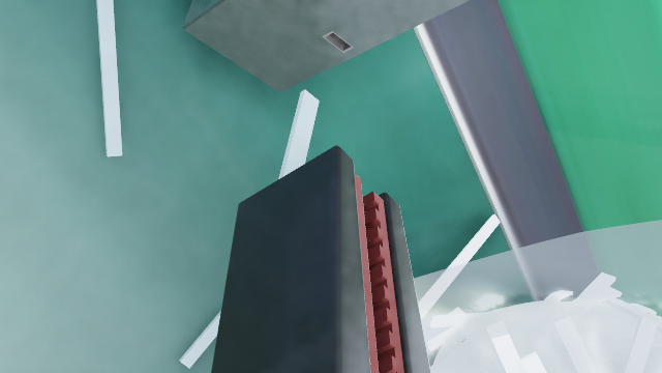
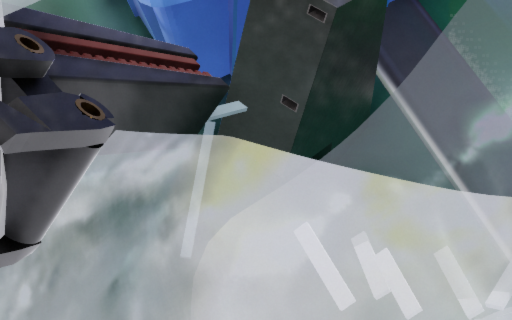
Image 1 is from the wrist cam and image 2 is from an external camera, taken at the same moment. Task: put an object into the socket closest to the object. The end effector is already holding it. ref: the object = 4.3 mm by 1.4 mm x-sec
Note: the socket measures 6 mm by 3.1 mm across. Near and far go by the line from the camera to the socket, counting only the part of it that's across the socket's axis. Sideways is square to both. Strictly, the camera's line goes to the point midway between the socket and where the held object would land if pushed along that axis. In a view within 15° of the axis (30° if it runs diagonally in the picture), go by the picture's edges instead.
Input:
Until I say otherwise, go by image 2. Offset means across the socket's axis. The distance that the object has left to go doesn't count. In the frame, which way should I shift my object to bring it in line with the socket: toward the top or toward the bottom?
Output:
bottom
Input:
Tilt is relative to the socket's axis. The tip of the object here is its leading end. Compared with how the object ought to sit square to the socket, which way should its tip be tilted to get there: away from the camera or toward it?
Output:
Toward it
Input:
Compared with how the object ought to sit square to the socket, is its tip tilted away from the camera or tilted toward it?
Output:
Away from the camera
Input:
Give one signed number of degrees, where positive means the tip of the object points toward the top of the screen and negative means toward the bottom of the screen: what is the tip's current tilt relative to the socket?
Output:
-10
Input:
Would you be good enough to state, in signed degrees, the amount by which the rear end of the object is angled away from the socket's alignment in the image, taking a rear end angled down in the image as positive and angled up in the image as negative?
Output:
-10°
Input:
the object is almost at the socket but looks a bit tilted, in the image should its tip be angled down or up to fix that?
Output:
its tip should be angled up.
